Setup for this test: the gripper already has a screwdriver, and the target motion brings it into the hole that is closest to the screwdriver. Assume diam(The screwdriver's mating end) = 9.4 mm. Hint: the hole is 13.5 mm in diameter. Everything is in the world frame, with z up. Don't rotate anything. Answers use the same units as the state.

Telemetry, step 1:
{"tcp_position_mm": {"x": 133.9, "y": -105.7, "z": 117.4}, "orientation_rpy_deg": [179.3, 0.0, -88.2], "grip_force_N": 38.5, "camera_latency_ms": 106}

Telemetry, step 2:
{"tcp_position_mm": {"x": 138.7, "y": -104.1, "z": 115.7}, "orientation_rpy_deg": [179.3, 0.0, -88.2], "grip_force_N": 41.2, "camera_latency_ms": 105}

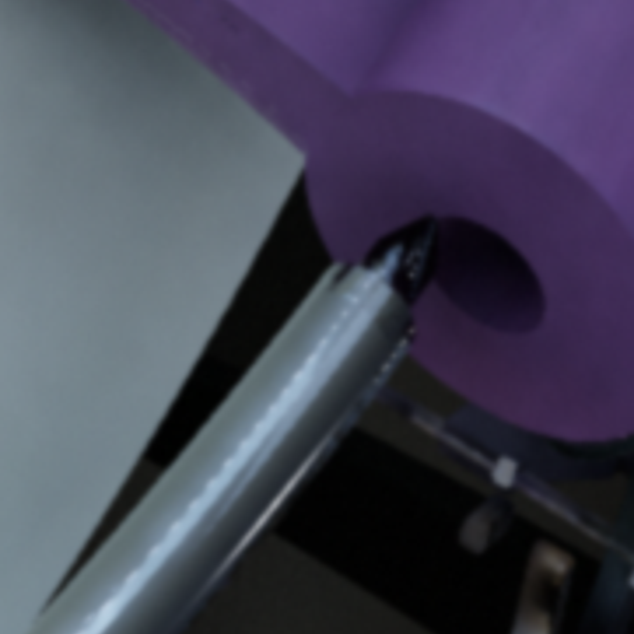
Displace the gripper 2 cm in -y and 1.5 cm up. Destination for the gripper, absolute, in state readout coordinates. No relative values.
{"x": 138.7, "y": -124.1, "z": 130.7}
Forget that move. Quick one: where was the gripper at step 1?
{"x": 133.9, "y": -105.7, "z": 117.4}
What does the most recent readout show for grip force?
41.2 N
